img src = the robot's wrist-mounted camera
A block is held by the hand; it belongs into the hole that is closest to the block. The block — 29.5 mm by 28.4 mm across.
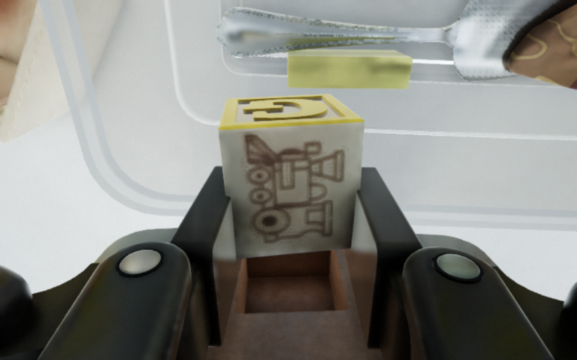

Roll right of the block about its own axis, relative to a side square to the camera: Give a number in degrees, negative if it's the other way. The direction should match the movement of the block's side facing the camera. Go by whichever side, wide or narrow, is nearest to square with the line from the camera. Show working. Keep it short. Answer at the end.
Across its leading end, its midline runs from (234, 225) to (340, 216)
Square to the camera, that would run from (235, 222) to (341, 219)
So it's rolled about 6° right
=> 6
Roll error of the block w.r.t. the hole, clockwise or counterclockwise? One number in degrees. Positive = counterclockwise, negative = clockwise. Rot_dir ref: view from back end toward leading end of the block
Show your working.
Across its leading end, its midline runs from (234, 225) to (340, 216)
Matched to the hole, that would run from (235, 223) to (341, 219)
So it's rolled about 5° counterclockwise
=> 5
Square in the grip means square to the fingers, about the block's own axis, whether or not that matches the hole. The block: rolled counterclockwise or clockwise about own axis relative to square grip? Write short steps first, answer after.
Across its leading end, its midline runs from (234, 225) to (340, 216)
Square in the fingers, that would run from (235, 221) to (341, 220)
So it's rolled about 7° counterclockwise
=> counterclockwise
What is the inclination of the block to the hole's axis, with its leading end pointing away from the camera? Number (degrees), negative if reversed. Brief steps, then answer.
If it were straight, the block would be seen about 54° from end-on
It's seen about 58° from end-on
Its back end leans 58 - 54 = 4° away from the camera, so its leading end points towards the camera
=> -4
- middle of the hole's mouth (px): (289, 269)
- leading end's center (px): (288, 221)
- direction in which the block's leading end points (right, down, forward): [0.02, 0.91, 0.42]
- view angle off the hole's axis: 46°
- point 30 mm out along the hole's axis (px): (289, 180)
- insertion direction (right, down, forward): [0.01, 0.88, 0.48]
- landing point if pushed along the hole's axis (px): (288, 270)
